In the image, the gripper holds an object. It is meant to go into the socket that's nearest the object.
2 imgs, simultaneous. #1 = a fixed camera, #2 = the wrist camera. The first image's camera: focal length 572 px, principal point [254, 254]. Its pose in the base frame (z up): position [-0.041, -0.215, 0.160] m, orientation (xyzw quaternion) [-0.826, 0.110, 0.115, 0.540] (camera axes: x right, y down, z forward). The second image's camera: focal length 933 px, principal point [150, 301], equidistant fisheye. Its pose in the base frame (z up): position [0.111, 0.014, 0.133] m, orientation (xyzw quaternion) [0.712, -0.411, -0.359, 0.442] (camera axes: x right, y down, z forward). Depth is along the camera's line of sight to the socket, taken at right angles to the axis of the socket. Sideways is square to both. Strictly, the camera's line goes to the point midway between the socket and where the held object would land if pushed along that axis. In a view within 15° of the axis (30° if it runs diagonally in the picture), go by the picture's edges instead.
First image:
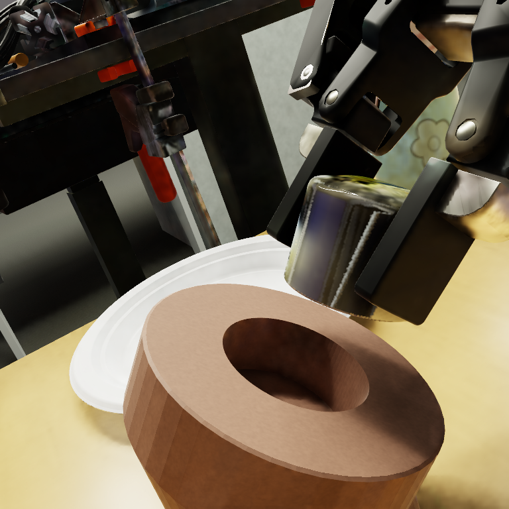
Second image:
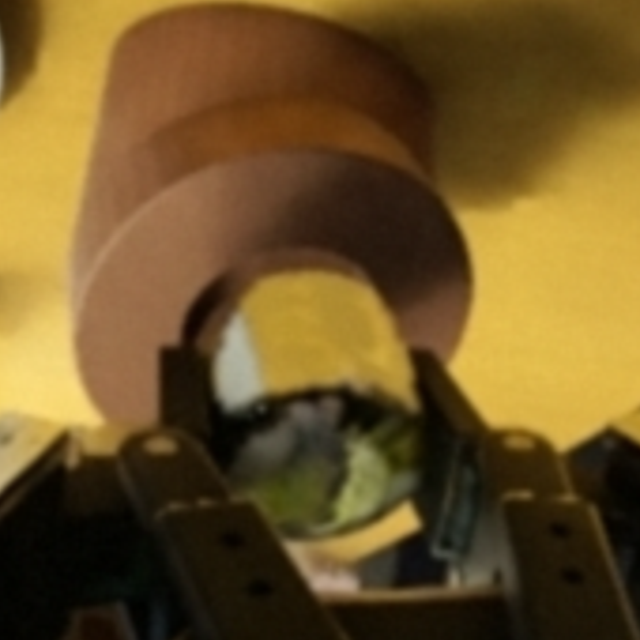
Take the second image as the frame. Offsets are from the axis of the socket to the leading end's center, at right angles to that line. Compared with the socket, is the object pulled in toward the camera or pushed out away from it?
Pulled in
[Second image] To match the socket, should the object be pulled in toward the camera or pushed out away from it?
Pushed out
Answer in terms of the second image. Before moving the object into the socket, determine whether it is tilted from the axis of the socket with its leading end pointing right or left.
Right
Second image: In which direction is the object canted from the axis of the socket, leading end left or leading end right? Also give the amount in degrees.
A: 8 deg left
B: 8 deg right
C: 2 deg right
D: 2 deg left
B
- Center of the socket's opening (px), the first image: [296, 359]
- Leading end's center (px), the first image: [349, 293]
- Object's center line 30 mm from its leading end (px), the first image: [379, 192]
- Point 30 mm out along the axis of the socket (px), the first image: [333, 267]
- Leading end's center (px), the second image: [298, 355]
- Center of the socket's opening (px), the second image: [281, 334]
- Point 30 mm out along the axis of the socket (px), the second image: [316, 433]
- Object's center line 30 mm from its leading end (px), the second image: [316, 475]
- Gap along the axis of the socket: 21 mm
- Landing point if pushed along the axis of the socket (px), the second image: [274, 289]
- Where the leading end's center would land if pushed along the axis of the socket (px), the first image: [324, 353]
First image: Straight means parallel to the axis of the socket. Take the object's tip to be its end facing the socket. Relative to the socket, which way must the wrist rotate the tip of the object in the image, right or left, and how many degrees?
Left, 6 degrees
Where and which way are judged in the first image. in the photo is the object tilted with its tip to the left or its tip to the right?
right
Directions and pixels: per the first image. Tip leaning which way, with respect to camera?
Toward the camera.
